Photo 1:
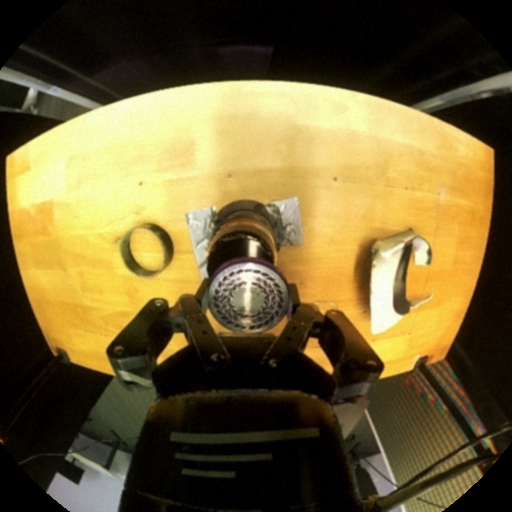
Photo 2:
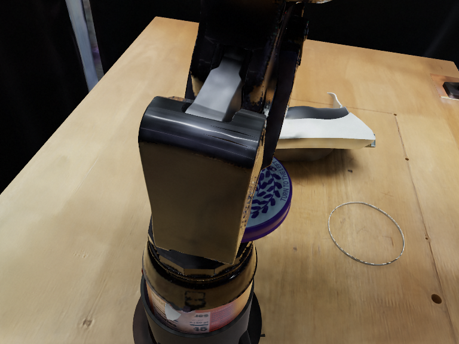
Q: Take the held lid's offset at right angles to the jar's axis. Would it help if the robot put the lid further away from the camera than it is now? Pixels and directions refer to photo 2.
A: No
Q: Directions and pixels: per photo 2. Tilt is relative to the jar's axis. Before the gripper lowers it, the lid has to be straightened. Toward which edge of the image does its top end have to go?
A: Right
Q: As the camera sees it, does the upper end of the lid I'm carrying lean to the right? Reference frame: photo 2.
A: No
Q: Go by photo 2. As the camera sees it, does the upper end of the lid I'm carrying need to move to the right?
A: Yes
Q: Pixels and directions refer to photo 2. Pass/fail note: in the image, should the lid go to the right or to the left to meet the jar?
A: To the left
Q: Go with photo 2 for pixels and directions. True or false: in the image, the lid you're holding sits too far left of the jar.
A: False
